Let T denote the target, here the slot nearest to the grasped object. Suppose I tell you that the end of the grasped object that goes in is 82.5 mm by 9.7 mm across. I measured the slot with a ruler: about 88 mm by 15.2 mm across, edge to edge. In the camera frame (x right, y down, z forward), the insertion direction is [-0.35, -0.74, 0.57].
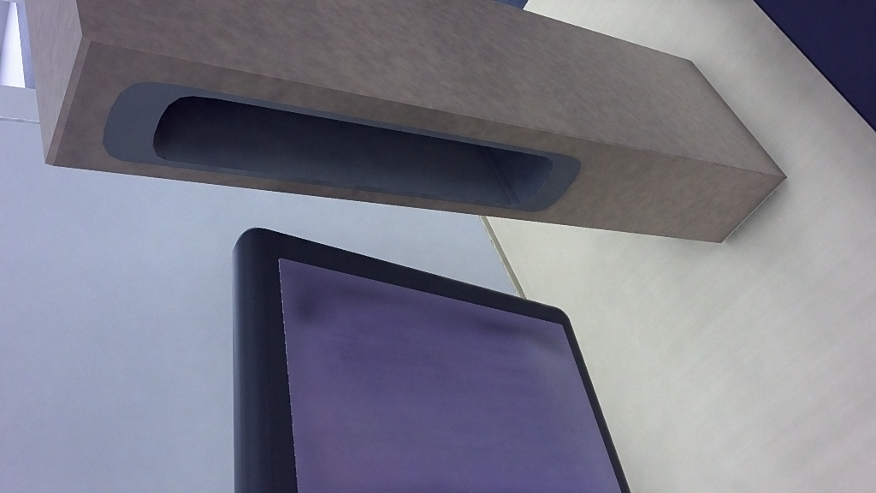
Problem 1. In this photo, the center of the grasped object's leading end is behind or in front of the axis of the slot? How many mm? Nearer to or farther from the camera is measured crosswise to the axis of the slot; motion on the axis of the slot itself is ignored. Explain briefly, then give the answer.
Leading end at [413, 277], slot at [378, 158]
Gap along the axis ≈ 9.7 mm
Pushed straight in, it lands at [399, 245]
Its miss has a component of 87.0 px away from the viewer
Scale that way ≈ 2.95 px/mm
Offset = 87.0 / 2.95 = 29.5 mm
Answer: behind, 29.5 mm
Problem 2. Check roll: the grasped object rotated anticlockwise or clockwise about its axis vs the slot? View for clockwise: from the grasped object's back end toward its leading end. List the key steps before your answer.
Across its leading end, its midline runs from [240, 232] to [555, 315]
Matched to the slot, that would run from [237, 237] to [558, 311]
So it's rolled about 2° clockwise
Answer: clockwise
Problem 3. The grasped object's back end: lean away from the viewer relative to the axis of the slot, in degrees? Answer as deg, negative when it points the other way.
-8
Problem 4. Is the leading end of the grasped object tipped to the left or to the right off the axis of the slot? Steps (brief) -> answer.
Leading end at [413, 277]
30 mm back along its center line: [436, 390]
If it were straight, that would be at [462, 392]
The difference has a component of 22.5 px to the left
At about 5.05 px/mm, that's 22.5 / 5.05 = 4.5 mm
Its back end leans asin(4.5 / 30) = 9° that way, so its leading end points to the right
Answer: right
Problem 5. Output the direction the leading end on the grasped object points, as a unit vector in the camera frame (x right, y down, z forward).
[-0.17, -0.72, 0.68]
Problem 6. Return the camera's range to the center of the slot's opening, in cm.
17.3 cm
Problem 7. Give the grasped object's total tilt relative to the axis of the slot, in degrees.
12 degrees
